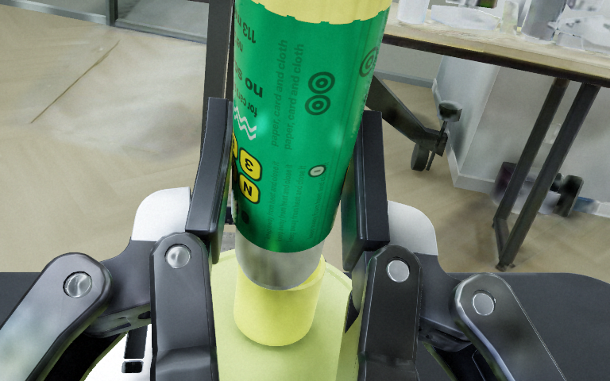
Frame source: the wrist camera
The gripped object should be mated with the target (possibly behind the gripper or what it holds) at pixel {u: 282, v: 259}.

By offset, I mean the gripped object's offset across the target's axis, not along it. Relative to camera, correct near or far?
Far
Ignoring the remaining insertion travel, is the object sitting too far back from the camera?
No.
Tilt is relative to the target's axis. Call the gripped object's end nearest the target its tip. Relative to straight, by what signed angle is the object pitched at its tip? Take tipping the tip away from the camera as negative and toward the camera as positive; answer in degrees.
-15.4°
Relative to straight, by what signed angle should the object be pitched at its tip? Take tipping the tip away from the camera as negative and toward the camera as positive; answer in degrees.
+15.4°
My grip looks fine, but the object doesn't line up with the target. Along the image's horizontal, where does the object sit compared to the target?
To the left of it.
